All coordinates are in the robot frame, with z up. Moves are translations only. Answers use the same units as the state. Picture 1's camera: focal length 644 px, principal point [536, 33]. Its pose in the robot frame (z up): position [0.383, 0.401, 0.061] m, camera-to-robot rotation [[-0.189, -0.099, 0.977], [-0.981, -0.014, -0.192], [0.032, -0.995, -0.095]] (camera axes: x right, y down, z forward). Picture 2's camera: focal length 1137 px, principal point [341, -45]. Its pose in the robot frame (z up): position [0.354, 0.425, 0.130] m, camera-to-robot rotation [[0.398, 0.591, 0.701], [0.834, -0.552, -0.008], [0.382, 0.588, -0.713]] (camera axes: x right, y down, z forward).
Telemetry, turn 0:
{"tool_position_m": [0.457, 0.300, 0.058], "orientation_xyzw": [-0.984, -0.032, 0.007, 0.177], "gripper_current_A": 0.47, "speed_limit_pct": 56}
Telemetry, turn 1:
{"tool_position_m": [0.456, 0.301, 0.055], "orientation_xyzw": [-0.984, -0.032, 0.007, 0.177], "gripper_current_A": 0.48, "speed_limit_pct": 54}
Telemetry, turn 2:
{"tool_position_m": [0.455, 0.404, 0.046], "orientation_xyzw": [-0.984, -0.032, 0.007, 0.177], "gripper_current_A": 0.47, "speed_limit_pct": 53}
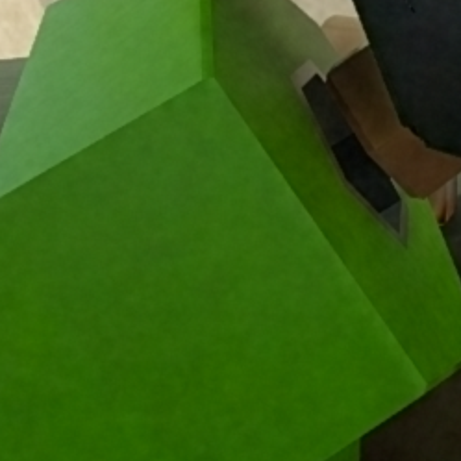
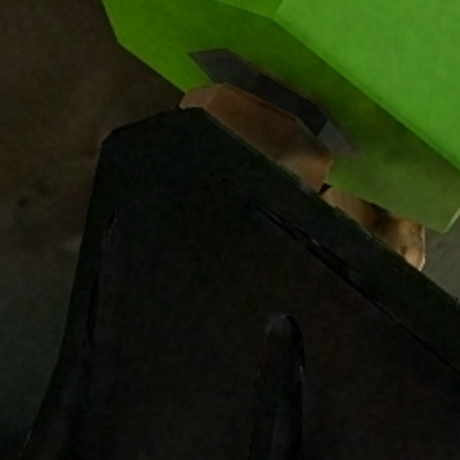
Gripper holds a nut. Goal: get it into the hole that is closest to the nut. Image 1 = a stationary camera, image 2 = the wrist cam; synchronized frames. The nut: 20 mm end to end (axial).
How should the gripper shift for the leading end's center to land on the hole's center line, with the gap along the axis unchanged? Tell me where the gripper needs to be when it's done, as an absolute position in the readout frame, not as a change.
[0.457, 0.403, 0.045]
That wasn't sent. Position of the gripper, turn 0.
[0.457, 0.300, 0.058]
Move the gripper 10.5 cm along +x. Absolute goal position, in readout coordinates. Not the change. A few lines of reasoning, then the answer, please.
Now at [0.455, 0.404, 0.046]
Move by [0.105, 0.000, 0.000]
x: 0.455 + 0.105 = 0.560
y: 0.404 + 0.000 = 0.404
z: 0.046 + 0.000 = 0.046
Answer: [0.560, 0.404, 0.046]
